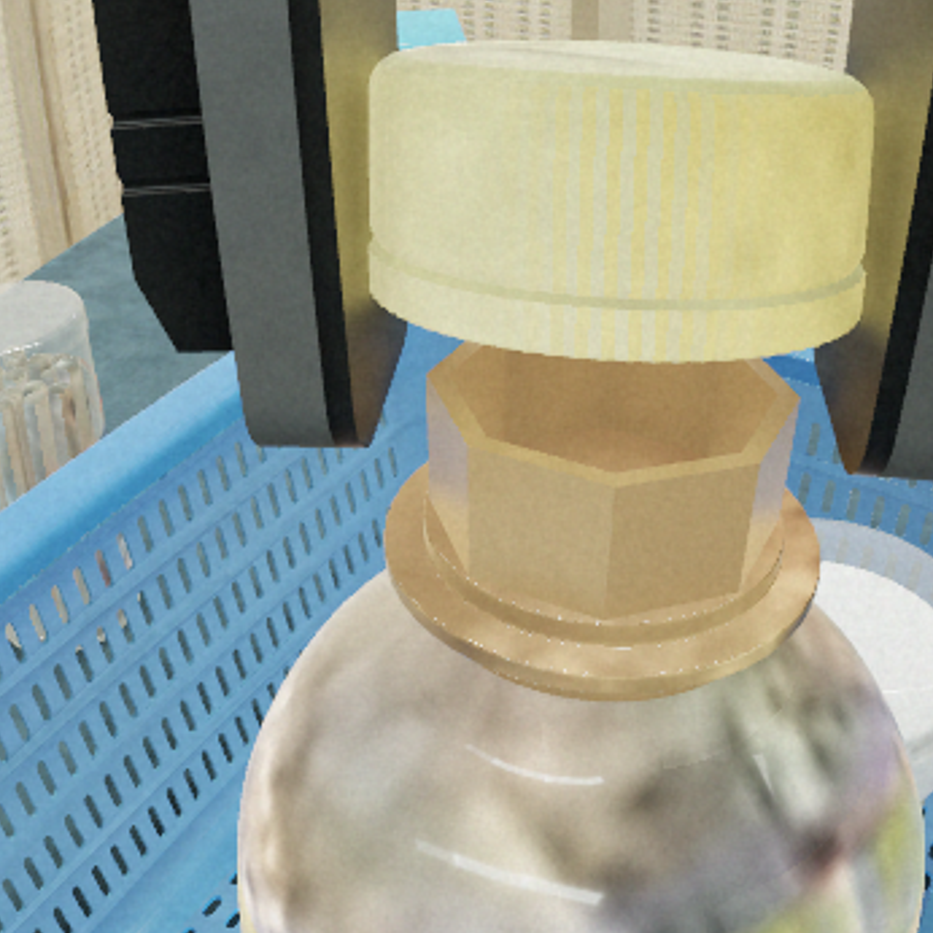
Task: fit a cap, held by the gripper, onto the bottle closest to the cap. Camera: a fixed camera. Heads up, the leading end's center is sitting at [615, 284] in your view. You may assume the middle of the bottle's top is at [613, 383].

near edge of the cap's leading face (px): [608, 362]
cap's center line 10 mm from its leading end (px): [623, 125]
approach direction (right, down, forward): [-0.03, 0.76, 0.65]
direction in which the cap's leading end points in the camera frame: [-0.02, 0.85, 0.52]
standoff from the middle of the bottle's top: 8 mm
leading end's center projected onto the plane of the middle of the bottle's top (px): [607, 397]

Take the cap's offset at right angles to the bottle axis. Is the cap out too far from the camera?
No

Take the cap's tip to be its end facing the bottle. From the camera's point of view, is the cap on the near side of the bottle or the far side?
The near side.

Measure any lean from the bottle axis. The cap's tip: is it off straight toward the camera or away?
Toward, by 9°.

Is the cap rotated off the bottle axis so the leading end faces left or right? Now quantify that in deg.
1° right
